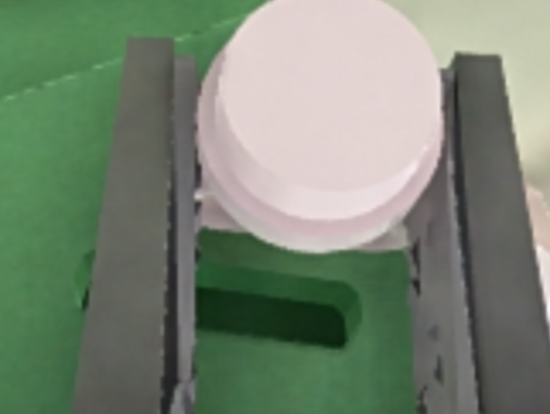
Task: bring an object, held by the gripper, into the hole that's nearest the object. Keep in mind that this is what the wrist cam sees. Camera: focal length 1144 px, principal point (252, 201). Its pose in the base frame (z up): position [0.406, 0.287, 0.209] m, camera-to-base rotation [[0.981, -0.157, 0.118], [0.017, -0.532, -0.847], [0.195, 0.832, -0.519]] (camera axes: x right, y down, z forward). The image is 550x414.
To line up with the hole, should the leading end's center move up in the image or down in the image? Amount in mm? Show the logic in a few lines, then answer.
Leading end at (284, 227), hole at (218, 297)
Gap along the axis ≈ 2.8 mm
Pushed straight in, it lands at (282, 234)
Its miss has a component of 64.5 px up in the image
Scale that way ≈ 8.3 px/mm
Offset = 64.5 / 8.3 = 7.8 mm
So: 7.8 mm down
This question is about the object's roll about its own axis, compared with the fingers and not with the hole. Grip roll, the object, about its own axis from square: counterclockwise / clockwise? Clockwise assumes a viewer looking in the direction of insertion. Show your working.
Across its leading end, its midline runs from (181, 212) to (387, 243)
Square in the fingers, that would run from (180, 223) to (387, 231)
So it's rolled about 7° clockwise
So: Clockwise
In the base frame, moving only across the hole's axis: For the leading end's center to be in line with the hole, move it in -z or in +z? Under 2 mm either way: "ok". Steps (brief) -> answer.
Move right ≈ -7.5 mm, along [0.98, -0.05, 0.18]
Move down in the image ≈ 7.8 mm, along [-0.18, -0.25, 0.95]
z: -7.5 × 0.18 + 7.8 × 0.95 = 6.1 mm
So: +z
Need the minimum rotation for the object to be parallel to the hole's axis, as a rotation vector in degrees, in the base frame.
[1, 0, 1]
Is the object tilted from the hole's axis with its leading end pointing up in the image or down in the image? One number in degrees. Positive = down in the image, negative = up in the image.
+1
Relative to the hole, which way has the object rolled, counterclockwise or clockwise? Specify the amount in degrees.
0°
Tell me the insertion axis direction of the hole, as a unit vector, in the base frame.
[0.00, -0.97, -0.25]
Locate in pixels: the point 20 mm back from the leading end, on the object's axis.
(304, 167)
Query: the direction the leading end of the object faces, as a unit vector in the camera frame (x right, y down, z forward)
[-0.07, 0.32, 0.94]
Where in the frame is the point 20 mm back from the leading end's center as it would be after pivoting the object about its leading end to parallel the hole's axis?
(303, 170)
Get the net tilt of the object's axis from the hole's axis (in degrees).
1
